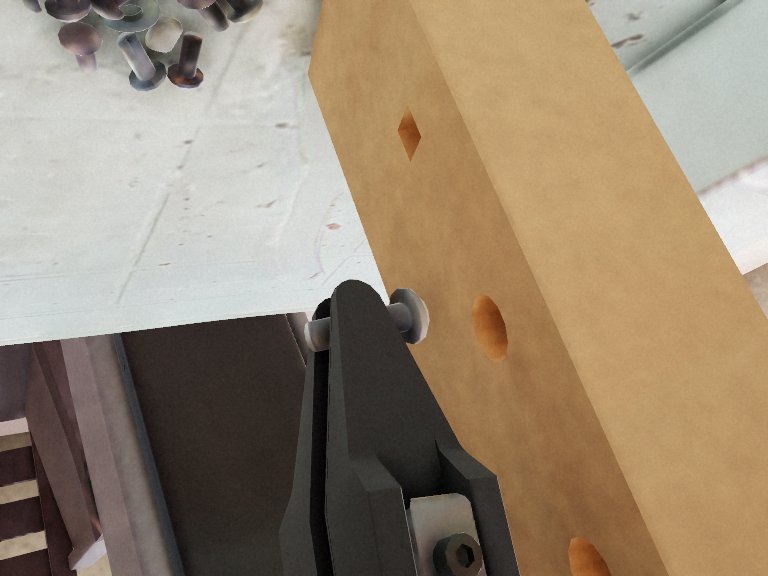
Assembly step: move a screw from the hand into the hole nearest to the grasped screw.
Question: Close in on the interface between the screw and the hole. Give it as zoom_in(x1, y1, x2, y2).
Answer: zoom_in(220, 120, 590, 490)
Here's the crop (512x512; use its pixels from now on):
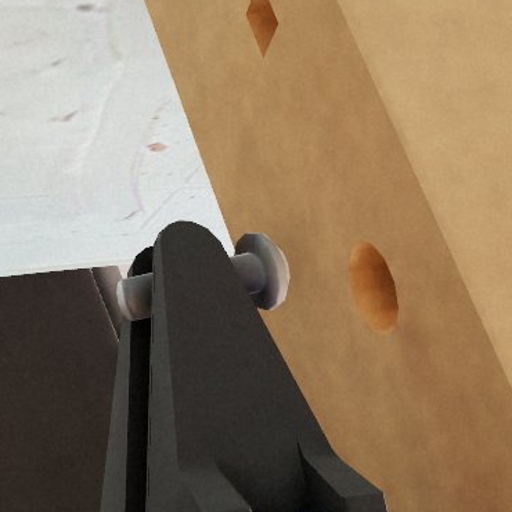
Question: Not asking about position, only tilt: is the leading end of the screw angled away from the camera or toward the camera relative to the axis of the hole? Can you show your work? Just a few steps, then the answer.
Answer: If it were straight, the screw would be seen about 68° from end-on
It's seen about 55° from end-on
Its tail end leans 68 - 55 = 13° toward the camera, so its leading end points away from the camera
So: Away
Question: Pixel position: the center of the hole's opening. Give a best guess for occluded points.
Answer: [372, 288]
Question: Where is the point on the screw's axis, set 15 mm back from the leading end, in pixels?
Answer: [167, 291]
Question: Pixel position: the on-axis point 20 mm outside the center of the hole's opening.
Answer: [224, 322]
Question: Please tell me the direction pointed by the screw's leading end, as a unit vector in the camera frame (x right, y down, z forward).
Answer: [0.82, -0.16, 0.55]
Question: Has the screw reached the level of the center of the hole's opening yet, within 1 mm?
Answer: No
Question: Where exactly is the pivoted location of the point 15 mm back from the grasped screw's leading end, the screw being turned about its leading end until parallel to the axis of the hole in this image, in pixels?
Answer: [156, 293]
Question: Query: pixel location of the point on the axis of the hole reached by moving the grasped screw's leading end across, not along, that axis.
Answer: [282, 308]
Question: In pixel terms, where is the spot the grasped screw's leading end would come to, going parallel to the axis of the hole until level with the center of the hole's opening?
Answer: [364, 248]
